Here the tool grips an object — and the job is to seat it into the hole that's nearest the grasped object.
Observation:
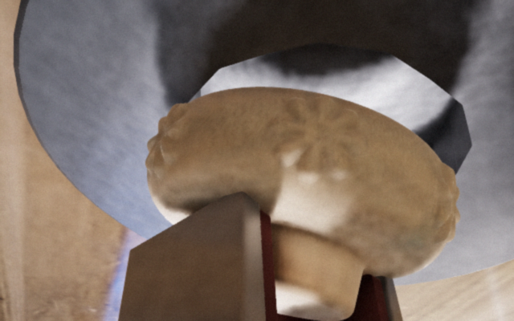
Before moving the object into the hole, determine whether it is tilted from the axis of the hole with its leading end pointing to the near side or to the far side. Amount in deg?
near side, 15 degrees

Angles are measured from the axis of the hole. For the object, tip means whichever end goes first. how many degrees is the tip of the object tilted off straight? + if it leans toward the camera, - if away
+15°

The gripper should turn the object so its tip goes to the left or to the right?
So the tip goes to the left.

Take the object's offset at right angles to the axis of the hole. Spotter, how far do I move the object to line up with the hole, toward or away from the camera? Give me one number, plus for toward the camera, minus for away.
-10.9 mm

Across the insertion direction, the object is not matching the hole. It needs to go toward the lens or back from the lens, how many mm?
Back from the lens, 10.9 mm.

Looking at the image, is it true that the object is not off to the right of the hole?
Yes

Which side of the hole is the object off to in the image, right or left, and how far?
Left, 2.9 mm

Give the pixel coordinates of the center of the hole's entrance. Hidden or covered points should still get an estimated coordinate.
(321, 153)

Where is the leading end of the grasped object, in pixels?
(305, 151)

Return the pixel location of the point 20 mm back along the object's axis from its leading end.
(281, 259)

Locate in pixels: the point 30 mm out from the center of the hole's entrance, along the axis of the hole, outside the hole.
(313, 290)

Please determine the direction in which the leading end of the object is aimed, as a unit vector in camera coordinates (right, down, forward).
[0.23, -0.90, 0.38]

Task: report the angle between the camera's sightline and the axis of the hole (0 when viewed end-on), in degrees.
51 degrees

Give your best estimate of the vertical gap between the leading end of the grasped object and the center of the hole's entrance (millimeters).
8.6 mm

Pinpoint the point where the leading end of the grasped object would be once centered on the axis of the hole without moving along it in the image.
(319, 188)

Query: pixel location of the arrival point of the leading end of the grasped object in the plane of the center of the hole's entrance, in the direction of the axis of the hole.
(308, 116)

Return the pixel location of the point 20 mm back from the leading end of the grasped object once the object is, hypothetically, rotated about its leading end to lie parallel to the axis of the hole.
(298, 249)
